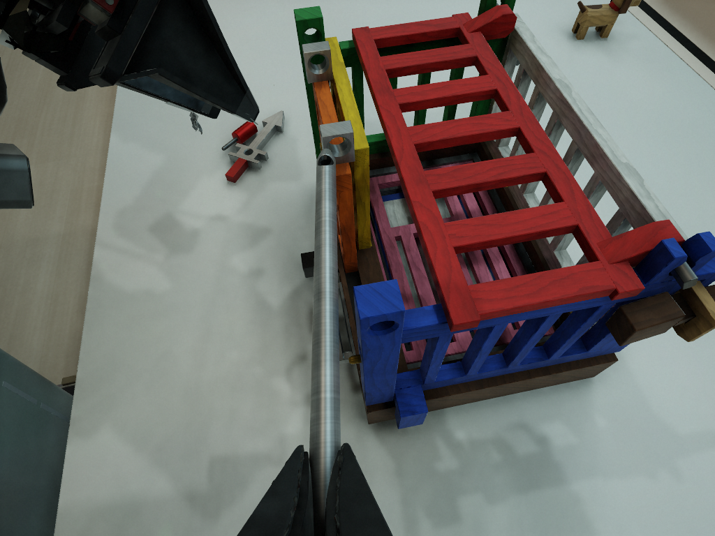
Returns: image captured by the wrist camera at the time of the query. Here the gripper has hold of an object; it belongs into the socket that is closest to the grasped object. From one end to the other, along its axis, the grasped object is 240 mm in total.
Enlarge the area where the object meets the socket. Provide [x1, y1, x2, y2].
[280, 120, 380, 220]
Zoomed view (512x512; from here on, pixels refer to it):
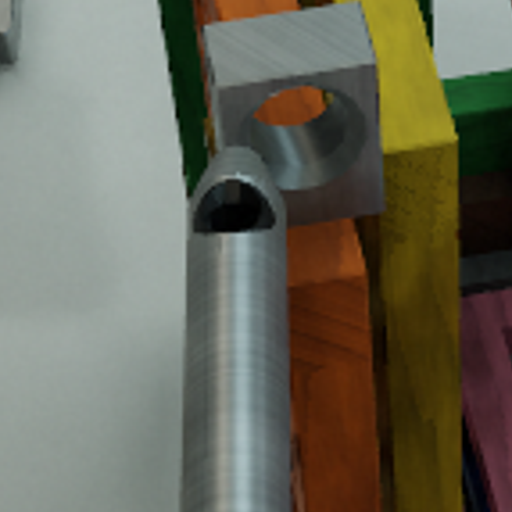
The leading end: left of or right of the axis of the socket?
left
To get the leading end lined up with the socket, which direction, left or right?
right
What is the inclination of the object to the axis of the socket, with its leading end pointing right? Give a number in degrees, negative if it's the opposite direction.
7.7
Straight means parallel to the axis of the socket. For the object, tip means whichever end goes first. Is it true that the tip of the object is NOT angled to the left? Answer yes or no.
yes
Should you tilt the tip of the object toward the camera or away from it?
toward
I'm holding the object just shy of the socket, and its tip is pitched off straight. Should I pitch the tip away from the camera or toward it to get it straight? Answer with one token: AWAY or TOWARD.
TOWARD
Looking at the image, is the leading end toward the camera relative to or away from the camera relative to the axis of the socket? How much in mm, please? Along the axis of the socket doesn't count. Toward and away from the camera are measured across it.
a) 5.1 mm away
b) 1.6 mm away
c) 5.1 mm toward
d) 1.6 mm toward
c
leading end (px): (237, 166)
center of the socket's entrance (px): (301, 137)
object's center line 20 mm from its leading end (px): (236, 330)
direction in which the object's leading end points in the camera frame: [-0.04, -0.80, 0.60]
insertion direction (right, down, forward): [-0.19, -0.83, 0.53]
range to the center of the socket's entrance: 19.3 cm
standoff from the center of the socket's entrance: 7.4 mm
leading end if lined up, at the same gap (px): (316, 196)
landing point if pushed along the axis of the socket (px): (224, 107)
